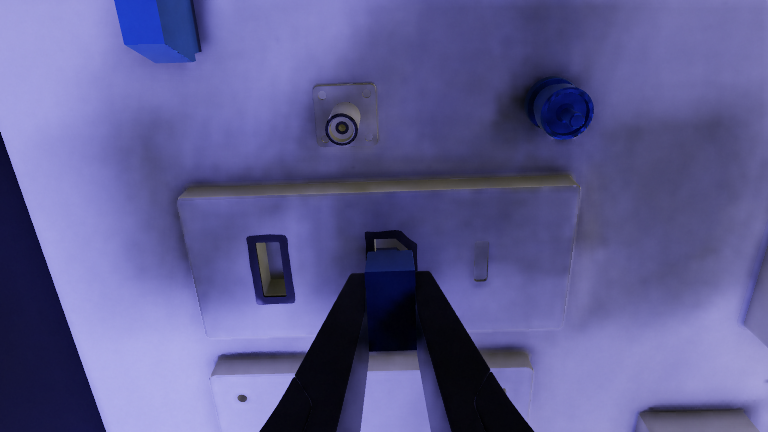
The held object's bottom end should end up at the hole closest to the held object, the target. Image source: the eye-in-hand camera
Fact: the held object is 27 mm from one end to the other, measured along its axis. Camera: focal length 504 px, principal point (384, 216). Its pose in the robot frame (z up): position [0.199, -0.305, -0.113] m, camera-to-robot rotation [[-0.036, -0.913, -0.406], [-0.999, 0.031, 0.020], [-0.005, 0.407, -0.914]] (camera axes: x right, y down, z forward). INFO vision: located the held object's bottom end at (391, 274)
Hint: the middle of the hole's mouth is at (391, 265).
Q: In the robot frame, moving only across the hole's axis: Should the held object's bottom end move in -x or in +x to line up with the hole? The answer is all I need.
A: -x
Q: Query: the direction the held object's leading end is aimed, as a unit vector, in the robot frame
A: [-0.19, 0.00, -0.98]
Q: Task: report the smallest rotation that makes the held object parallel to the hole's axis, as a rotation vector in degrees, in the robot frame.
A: [0, -11, 0]
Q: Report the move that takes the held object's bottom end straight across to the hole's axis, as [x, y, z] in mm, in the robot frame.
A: [-0.8, -0.2, 0.0]
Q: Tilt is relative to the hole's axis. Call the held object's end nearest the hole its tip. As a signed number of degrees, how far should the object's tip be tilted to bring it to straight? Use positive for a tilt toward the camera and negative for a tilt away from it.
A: +11°
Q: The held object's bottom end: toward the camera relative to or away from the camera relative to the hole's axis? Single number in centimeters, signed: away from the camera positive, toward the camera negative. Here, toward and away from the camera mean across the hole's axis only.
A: -0.08
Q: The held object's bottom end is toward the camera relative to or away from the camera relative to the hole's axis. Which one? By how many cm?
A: toward, 0.08 cm
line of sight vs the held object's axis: 20°
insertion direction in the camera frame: [0.01, -0.41, 0.91]
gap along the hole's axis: 0.65 cm
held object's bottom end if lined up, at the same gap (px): (391, 276)
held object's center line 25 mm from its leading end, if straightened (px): (391, 326)
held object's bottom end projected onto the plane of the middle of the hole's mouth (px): (390, 263)
